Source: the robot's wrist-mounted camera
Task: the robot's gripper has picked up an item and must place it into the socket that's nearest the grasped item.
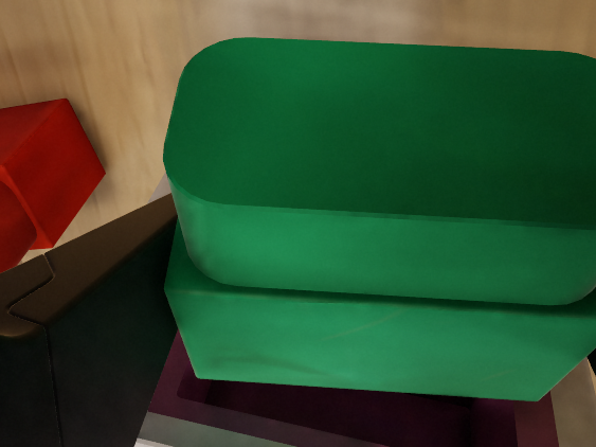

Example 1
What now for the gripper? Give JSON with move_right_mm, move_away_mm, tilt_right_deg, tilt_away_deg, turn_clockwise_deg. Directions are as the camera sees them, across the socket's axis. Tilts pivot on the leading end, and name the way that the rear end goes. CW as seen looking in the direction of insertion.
{"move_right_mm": -0.1, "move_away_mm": -0.2, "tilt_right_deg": 0, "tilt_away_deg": 17, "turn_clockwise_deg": 8}

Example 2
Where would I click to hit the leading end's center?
x=364, y=308

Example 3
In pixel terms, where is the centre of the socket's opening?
x=352, y=359

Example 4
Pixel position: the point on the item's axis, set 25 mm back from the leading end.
x=379, y=248

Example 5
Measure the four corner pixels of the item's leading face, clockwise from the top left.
x=217, y=230, x=514, y=247, x=541, y=402, x=194, y=378

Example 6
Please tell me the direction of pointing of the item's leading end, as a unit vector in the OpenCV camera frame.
[0.00, 0.61, 0.79]

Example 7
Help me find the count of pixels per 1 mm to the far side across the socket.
3.9

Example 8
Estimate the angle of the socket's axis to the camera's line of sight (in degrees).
37

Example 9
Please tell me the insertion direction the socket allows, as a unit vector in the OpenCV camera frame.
[-0.08, 0.81, 0.58]

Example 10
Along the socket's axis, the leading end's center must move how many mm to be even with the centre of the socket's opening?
16.2 mm

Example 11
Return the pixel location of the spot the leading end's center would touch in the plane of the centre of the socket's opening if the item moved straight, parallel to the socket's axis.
x=353, y=358

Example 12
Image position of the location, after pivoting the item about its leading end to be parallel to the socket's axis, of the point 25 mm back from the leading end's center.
x=386, y=214
